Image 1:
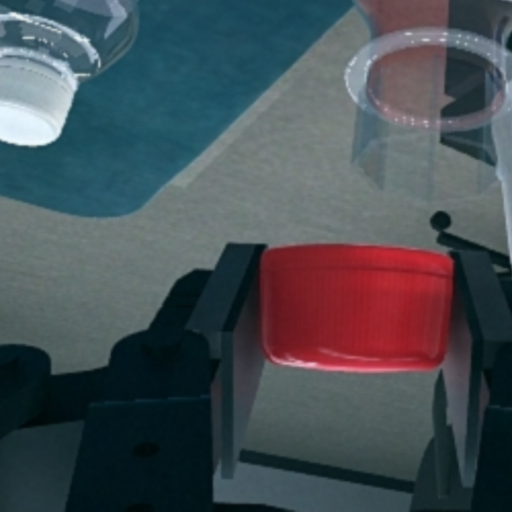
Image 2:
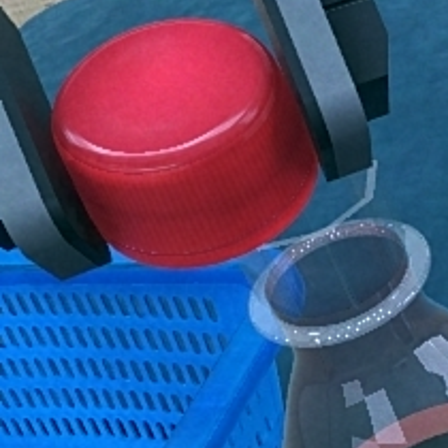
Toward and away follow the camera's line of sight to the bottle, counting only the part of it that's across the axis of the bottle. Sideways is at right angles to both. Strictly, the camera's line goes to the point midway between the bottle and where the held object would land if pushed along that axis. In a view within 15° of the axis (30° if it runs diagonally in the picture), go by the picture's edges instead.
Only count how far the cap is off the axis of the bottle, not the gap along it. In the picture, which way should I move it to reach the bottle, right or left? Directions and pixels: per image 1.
right
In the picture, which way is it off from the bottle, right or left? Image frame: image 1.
left
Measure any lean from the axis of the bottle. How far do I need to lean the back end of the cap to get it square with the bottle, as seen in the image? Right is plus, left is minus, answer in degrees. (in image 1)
-3°
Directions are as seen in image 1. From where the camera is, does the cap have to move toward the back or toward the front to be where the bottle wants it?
front
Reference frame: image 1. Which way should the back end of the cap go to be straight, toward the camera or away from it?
Toward the camera, by 15°.
